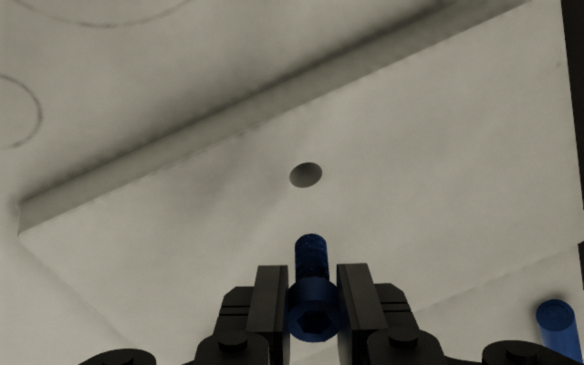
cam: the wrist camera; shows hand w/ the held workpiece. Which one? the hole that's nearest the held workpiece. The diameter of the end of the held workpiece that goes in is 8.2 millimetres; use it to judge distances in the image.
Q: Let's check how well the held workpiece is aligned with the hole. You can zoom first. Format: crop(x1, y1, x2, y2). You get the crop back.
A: crop(150, 115, 400, 365)
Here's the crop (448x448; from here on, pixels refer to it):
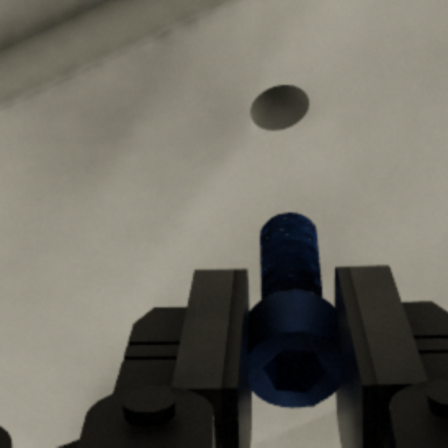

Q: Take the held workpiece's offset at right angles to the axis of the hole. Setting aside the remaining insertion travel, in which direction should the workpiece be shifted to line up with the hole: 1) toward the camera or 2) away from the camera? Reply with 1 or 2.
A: 1

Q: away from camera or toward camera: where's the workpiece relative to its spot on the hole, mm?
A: away from camera, 4.1 mm

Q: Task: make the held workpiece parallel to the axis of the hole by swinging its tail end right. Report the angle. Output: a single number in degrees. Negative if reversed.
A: +9

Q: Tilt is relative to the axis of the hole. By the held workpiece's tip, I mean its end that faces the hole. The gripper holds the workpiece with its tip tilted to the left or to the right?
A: The tip is tilted to the right.

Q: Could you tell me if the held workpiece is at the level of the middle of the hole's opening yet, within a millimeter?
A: no
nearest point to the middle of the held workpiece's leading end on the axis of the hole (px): (313, 205)
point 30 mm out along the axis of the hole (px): (331, 254)
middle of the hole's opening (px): (279, 108)
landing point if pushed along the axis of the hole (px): (257, 136)
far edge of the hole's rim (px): (286, 128)
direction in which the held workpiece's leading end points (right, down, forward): [0.00, -0.51, 0.86]
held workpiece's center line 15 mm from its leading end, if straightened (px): (314, 315)
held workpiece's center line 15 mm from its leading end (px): (291, 300)
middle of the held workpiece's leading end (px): (288, 233)

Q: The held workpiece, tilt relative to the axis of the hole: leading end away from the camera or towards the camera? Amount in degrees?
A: 15 deg away

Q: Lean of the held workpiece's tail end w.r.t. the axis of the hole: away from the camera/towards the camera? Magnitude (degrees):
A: 15 deg towards
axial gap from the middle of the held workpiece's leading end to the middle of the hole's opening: 20.6 mm
